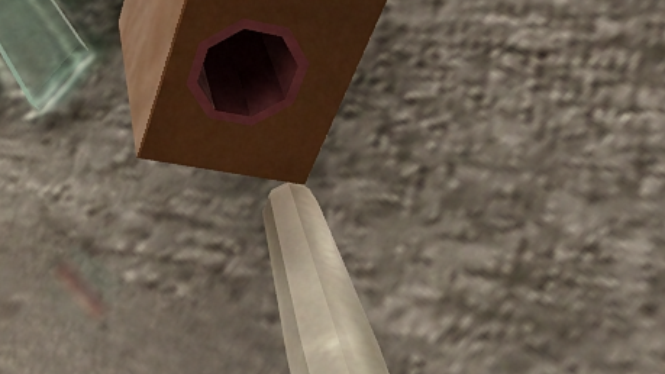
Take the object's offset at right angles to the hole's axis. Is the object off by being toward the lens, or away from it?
Away from the lens, 2.7 mm.

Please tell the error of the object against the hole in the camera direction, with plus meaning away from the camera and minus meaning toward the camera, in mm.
+2.7 mm
